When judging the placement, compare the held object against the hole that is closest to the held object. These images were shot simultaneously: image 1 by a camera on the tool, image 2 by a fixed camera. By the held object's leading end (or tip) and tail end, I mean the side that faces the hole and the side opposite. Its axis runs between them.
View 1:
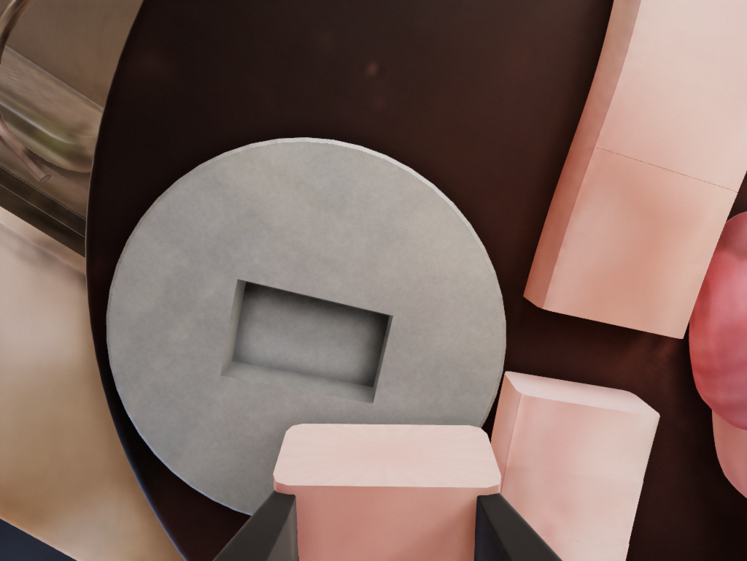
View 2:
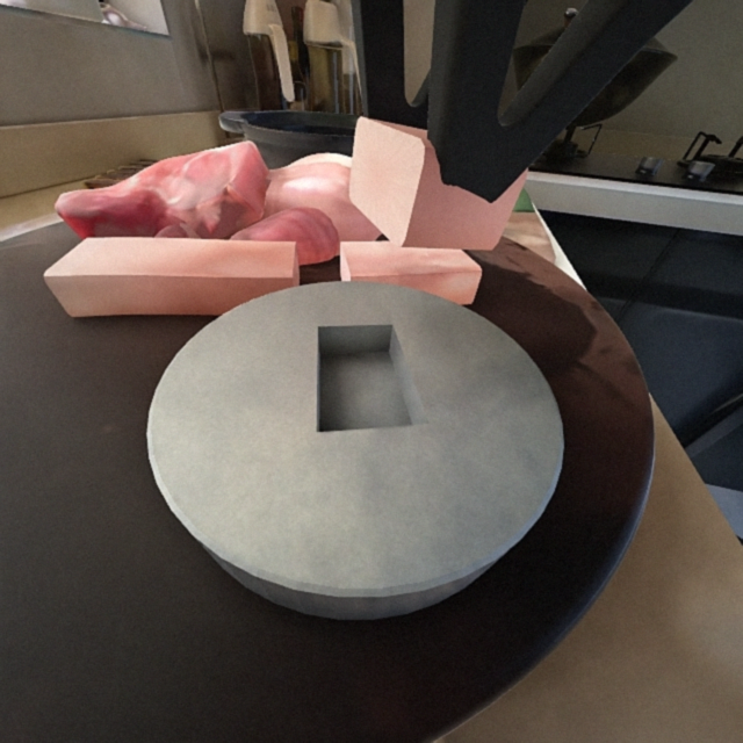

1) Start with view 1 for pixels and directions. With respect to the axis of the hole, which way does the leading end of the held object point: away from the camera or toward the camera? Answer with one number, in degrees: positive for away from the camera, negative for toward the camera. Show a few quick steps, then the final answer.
If it were straight, the held object would be seen about 30° from end-on
It's seen about 36° from end-on
Its tail end leans 36 - 30 = 6° away from the camera, so its leading end points toward the camera
Final answer: -6
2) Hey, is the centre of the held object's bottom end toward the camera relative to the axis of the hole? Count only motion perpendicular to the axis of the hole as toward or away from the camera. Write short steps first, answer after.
View 1: leading end at (386, 476), hole at (306, 344)
View 2: leading end at (411, 223), hole at (363, 368)
Let g be the gap along the axis, d the offset away from view 1's camera, and s the offset to the right in view 1
s ≈ 22.4 mm
In view 1 it looks 18.4 mm out along the axis: 0.31 g + 0.92 d - 0.24 s = 18.4
In view 2 it looks 39.1 mm out along the axis: 0.74 g + 0.15 d + 0.66 s = 39.1
Solving: g = 29.6 mm, d = 15.9 mm
Final answer: no
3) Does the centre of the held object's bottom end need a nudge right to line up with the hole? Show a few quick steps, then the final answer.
Leading end at (386, 476), hole at (306, 344)
Gap along the axis ≈ 29.7 mm
Pushed straight in, it lands at (384, 415)
Its miss has a component of 87.5 px right
Scale that way ≈ 3.9 px/mm
Offset = 87.5 / 3.9 = 22.4 mm
Final answer: no
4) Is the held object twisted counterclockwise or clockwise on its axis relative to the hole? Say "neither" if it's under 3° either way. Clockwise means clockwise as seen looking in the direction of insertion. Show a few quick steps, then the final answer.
Across its leading end, its midline runs from (294, 476) to (479, 475)
Matched to the hole, that would run from (295, 458) to (475, 493)
So it's rolled about 13° counterclockwise
Final answer: counterclockwise
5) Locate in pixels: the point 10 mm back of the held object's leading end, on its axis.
(387, 509)
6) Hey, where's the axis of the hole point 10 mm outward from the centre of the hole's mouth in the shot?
(300, 356)
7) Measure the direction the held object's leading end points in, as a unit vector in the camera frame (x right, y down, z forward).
[0.01, -0.29, 0.96]
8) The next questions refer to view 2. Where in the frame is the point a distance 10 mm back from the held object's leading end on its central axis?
(422, 180)
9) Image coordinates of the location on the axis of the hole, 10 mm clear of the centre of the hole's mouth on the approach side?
(365, 338)
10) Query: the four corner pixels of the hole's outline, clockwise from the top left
(314, 326), (395, 324), (429, 423), (316, 432)
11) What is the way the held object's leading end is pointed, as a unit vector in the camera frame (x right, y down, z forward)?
[-0.17, 0.74, 0.65]
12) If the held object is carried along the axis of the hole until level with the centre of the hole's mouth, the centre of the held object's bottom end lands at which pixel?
(398, 318)
